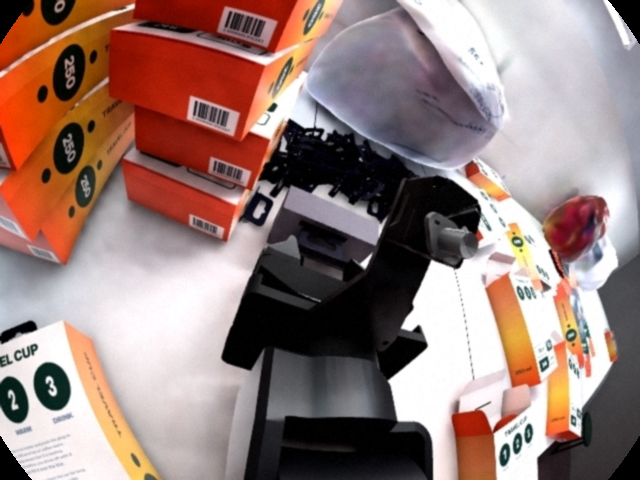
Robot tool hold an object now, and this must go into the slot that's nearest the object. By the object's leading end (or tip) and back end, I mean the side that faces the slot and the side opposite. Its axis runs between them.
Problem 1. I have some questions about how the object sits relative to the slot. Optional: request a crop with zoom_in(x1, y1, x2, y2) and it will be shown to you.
zoom_in(280, 190, 380, 290)
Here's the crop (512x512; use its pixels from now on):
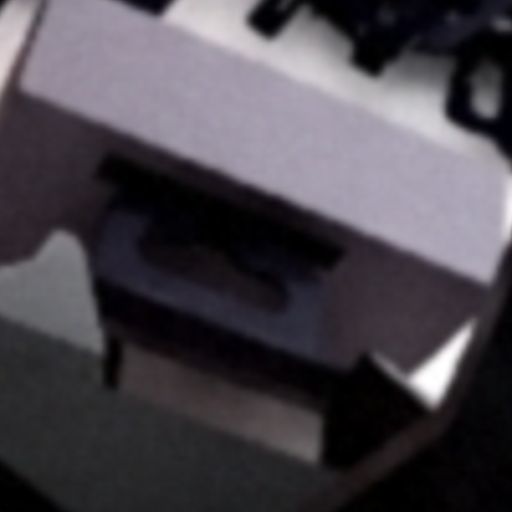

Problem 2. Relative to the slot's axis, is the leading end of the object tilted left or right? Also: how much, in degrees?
0.2° right

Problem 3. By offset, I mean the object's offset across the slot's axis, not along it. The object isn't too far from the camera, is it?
Yes, it is.

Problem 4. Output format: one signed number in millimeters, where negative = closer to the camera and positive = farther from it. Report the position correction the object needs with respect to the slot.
-2.3

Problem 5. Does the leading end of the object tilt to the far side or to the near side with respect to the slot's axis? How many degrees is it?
0.7° to the far side

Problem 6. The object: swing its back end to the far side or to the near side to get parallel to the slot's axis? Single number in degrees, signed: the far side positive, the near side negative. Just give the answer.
0.7
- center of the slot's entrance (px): (222, 213)
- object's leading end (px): (219, 226)
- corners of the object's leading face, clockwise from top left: (123, 183), (317, 262), (312, 268), (119, 189)
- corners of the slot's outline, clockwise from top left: (107, 151), (348, 250), (328, 271), (93, 176)
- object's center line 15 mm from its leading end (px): (208, 292)
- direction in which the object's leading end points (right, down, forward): [0.13, -0.75, 0.64]
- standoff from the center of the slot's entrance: 1.0 mm
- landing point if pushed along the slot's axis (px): (220, 222)
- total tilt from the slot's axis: 0.8°
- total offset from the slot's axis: 2.3 mm
